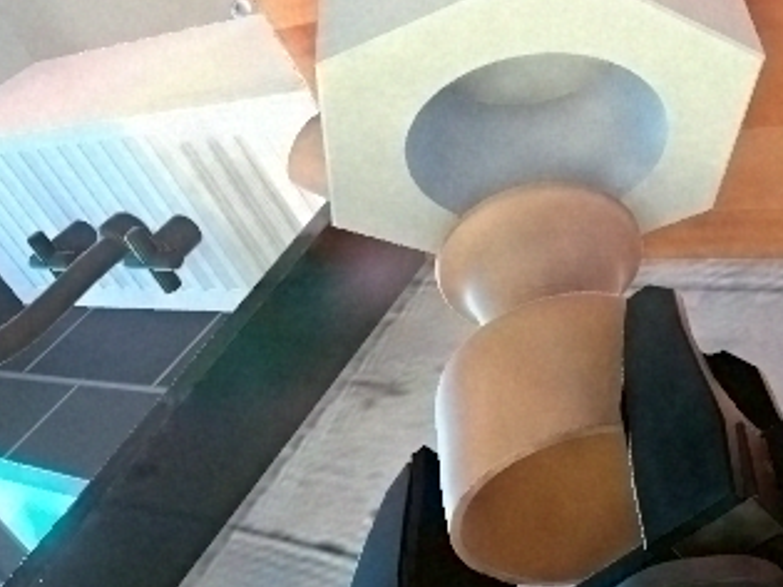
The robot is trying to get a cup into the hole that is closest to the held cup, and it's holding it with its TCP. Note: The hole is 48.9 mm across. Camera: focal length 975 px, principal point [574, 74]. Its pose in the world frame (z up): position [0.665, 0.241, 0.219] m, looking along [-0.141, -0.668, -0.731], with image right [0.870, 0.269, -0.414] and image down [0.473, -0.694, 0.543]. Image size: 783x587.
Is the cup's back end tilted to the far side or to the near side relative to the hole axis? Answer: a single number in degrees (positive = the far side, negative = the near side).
-9
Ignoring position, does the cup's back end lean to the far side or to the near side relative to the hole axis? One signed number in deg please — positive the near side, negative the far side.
9
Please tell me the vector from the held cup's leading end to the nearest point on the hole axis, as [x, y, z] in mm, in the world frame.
[-6.2, 29.7, 4.1]
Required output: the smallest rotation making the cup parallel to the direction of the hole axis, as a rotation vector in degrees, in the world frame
[8, 0, -6]
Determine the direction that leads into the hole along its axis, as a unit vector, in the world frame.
[-0.55, 0.00, -0.83]
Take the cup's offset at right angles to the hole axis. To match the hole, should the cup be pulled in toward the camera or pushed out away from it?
Pulled in
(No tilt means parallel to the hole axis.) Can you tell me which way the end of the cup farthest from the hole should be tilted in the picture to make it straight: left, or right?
Left
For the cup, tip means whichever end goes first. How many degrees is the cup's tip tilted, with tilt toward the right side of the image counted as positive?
-3°
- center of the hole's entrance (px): [538, 147]
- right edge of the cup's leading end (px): [641, 238]
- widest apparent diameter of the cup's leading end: 209 px
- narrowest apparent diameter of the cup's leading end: 143 px
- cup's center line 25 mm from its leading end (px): [561, 357]
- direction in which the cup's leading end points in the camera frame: [-0.18, -0.58, 0.79]
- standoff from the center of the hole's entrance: 0.39 cm
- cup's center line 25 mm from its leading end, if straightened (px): [555, 370]
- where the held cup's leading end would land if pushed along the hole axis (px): [538, 242]
